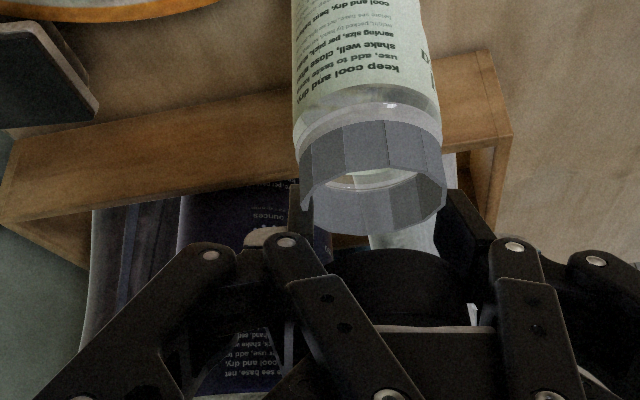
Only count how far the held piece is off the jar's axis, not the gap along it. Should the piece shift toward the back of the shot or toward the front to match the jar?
Toward the front
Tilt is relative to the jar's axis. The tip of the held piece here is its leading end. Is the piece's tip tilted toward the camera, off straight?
No.
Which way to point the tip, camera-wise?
Toward the camera.
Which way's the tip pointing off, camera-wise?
Away from the camera.
